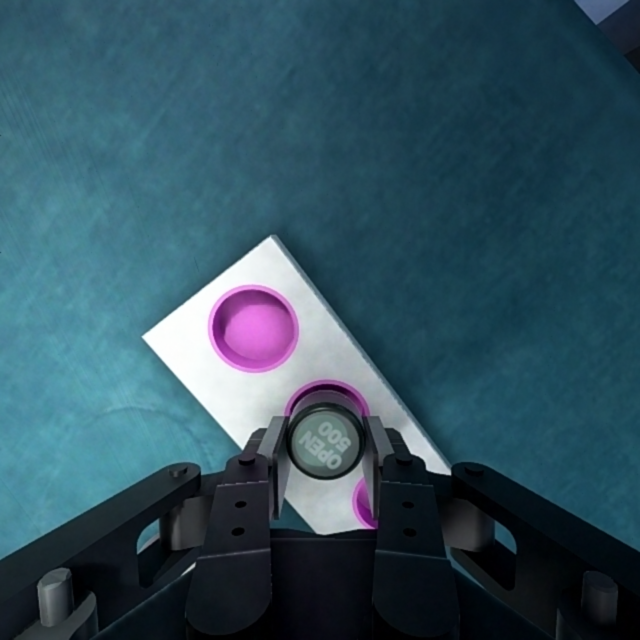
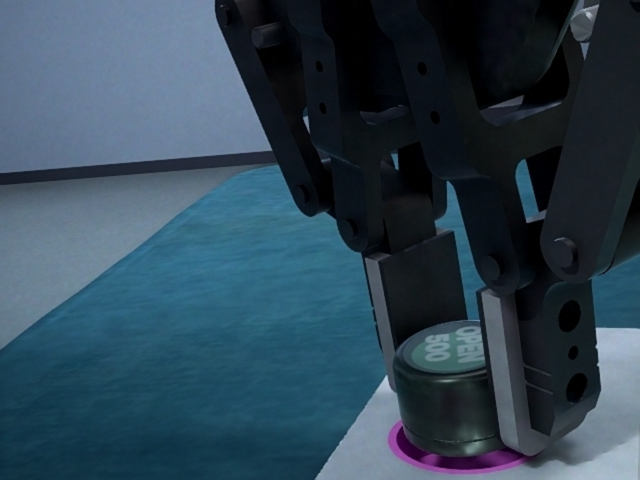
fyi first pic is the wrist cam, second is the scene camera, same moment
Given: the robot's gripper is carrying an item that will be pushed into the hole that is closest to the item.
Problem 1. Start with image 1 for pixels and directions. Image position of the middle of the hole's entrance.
(327, 420)
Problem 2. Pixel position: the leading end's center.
(326, 424)
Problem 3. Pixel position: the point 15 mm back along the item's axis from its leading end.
(325, 439)
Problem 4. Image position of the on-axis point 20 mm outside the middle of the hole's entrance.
(328, 445)
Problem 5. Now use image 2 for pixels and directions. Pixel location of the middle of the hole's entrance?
(467, 435)
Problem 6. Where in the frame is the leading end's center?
(468, 420)
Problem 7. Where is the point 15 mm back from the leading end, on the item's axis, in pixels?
(458, 362)
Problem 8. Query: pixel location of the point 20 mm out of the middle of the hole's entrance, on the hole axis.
(461, 352)
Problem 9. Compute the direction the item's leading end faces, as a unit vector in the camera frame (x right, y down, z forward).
[0.19, 0.93, 0.32]
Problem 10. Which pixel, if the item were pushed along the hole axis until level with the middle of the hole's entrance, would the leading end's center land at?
(469, 435)
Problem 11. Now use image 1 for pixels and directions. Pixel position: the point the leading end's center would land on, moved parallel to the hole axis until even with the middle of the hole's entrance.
(326, 420)
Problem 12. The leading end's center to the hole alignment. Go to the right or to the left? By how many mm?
right, 0.4 mm
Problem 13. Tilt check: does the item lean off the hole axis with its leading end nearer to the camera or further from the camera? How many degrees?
further, 8 degrees
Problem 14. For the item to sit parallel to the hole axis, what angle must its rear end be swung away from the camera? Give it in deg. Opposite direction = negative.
8
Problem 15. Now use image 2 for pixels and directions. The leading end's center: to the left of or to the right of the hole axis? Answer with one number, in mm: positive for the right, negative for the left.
0.4
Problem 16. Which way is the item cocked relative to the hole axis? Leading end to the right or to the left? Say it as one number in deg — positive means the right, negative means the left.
5
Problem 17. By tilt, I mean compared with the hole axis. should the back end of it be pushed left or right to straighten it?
right
